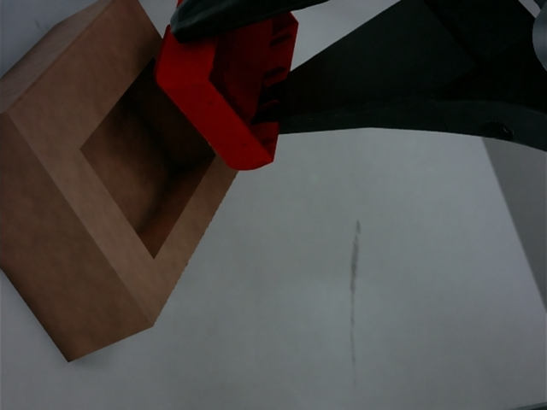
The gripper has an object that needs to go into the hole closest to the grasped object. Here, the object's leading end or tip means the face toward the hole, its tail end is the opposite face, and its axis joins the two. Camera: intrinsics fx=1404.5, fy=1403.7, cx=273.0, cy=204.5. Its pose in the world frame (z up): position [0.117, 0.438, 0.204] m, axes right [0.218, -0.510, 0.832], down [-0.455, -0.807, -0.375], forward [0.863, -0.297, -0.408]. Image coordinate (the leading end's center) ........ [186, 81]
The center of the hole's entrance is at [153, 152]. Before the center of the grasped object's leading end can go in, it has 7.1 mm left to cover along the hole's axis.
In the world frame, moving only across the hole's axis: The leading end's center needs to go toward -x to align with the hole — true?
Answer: Yes
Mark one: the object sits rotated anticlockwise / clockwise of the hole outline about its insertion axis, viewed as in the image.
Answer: anticlockwise
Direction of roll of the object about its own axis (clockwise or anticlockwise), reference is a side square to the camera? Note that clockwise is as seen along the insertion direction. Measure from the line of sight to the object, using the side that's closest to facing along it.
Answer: Anticlockwise
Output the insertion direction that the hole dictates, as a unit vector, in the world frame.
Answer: [0.00, 0.00, -1.00]
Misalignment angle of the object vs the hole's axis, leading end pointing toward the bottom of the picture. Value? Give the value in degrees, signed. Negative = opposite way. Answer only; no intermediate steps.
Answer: -1
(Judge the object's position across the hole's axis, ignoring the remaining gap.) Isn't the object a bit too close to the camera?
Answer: No
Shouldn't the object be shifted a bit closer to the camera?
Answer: Yes
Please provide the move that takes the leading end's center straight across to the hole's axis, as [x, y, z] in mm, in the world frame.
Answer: [-26.5, -7.4, 0.0]
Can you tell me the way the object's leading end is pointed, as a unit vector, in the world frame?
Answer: [0.06, 0.01, -1.00]
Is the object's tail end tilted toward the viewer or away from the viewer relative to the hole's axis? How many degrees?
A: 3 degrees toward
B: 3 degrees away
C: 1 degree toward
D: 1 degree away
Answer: A
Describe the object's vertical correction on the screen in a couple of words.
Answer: Move it down
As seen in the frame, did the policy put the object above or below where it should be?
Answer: Above
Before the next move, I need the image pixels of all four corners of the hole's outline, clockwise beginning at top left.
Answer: [153, 56], [216, 155], [153, 259], [79, 148]
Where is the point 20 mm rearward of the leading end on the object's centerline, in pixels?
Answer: [244, 54]
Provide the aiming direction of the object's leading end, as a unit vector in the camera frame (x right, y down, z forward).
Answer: [-0.83, 0.34, 0.45]
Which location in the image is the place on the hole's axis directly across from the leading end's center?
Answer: [174, 142]
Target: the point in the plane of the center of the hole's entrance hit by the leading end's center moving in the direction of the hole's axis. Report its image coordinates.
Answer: [166, 91]
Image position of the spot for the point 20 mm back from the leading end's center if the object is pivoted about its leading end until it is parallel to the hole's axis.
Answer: [245, 51]
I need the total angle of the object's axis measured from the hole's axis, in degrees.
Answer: 3 degrees
